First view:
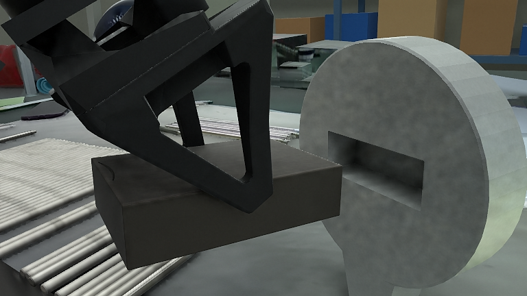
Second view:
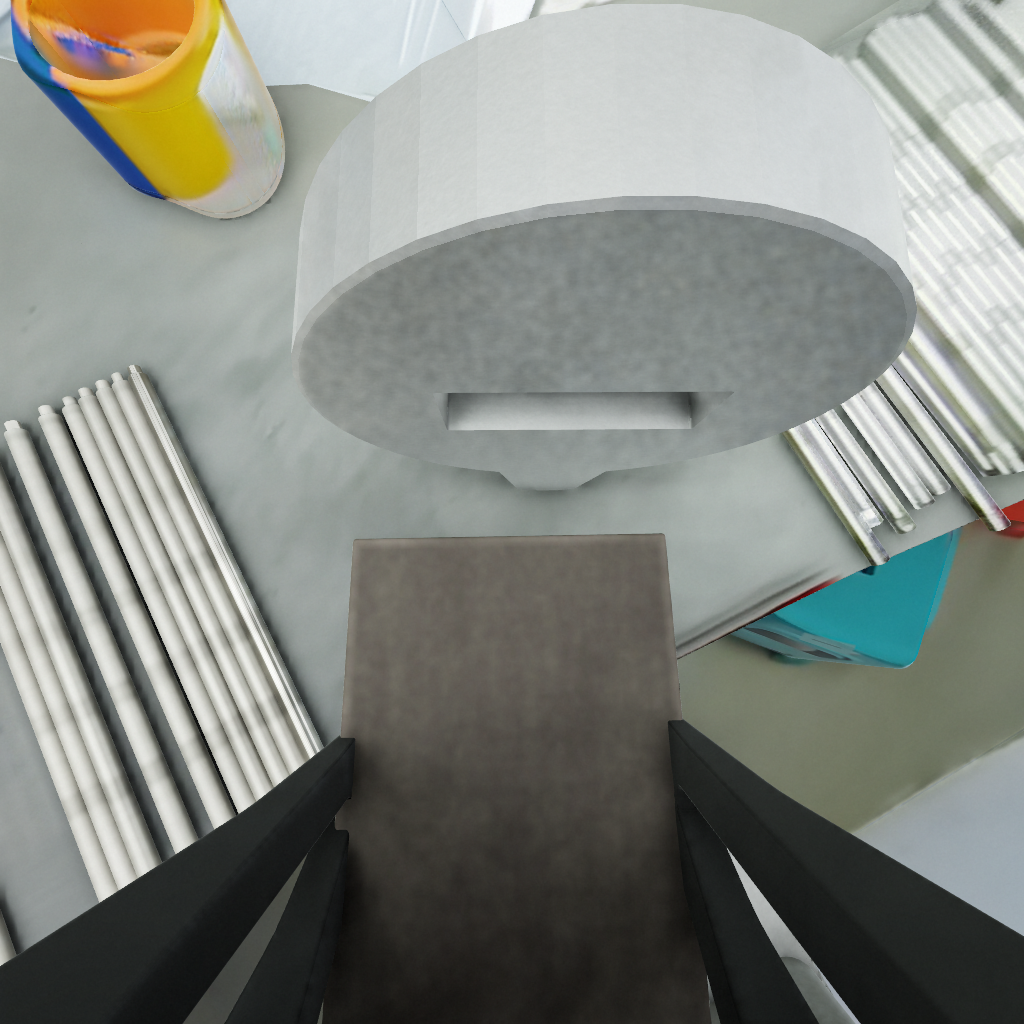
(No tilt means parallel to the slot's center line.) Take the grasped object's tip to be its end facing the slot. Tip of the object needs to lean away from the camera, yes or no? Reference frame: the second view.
No
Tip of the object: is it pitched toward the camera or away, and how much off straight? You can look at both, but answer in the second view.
Away, 4.2°
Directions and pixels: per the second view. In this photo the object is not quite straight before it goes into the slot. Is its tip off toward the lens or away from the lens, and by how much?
Away from the lens, 4.2°
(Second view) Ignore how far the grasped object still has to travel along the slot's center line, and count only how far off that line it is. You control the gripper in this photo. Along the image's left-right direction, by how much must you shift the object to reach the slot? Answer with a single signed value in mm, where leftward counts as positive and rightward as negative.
-17.4 mm
